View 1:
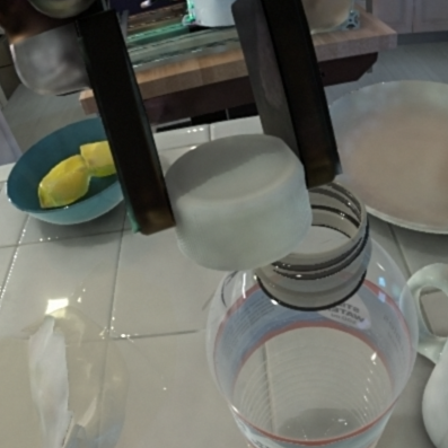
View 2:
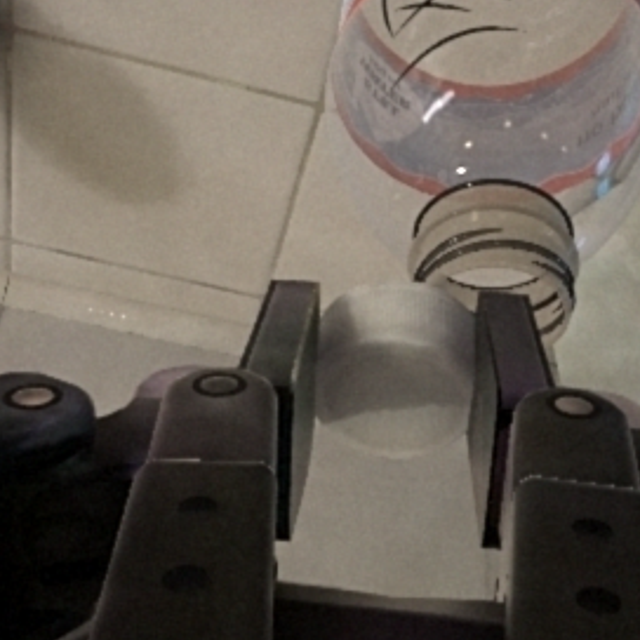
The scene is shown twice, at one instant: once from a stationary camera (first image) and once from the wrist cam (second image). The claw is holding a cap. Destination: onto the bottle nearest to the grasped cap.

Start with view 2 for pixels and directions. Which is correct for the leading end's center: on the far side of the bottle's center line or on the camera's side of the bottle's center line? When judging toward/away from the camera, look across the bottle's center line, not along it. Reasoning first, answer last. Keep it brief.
View 2: leading end at (398, 343), bottle at (492, 316)
View 1: leading end at (243, 223), bottle at (308, 211)
Let g be the gap along the axis, d the offset away from view 2's camera, and s the offset to the right in view 2
s ≈ -14.3 mm
In view 2 it looks 4.1 mm out along the axis: 0.76 g + 0.65 d + 0.04 s = 4.1
In view 1 it looks -1.6 mm out along the axis: 0.71 g - 0.64 d + 0.3 s = -1.6
Solving: g = 5.0 mm, d = 1.3 mm
Final answer: far side

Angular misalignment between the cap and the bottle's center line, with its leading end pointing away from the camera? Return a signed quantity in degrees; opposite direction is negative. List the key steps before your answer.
If it were straight, the cap would be seen about 51° from end-on
It's seen about 43° from end-on
Its tail end leans 51 - 43 = 8° towards the camera, so its leading end points away from the camera
Final answer: 8

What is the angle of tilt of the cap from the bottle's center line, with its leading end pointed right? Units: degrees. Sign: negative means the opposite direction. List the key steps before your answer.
Leading end at (398, 343)
10 mm back along its center line: (395, 390)
If it were straight, that would be at (395, 396)
The difference has a component of 0.6 px right
At about 6.79 px/mm, that's 0.6 / 6.79 = 0.1 mm
Its tail end leans asin(0.1 / 10) = 1° that way, so its leading end points left
Final answer: -1
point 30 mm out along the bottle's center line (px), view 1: (300, 80)
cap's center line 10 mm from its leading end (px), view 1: (233, 179)
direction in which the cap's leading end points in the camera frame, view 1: [0.19, 0.81, 0.56]
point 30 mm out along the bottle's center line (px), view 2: (492, 484)
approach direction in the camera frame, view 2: [0.08, -0.74, 0.66]
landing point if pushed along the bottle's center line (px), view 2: (400, 319)
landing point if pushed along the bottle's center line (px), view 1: (247, 241)
